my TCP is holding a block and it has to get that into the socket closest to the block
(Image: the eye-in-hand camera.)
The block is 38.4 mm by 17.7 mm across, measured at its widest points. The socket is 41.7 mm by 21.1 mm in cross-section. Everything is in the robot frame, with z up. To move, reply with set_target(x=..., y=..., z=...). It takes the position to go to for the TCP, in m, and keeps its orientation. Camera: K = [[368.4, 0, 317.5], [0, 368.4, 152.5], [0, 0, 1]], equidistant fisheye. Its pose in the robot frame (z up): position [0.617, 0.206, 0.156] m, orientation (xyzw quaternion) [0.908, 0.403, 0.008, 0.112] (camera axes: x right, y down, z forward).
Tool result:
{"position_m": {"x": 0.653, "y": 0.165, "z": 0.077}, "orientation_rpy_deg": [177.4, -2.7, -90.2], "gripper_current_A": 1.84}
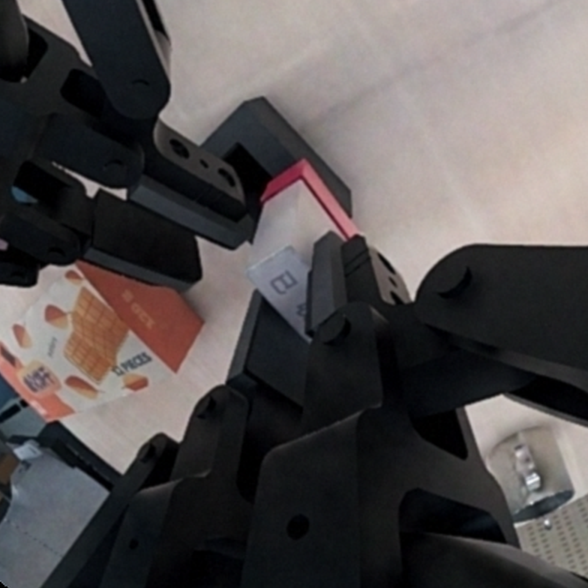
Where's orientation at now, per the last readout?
[177.4, -2.7, -90.2]
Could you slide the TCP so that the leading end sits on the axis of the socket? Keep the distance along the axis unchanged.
set_target(x=0.633, y=0.145, z=0.077)
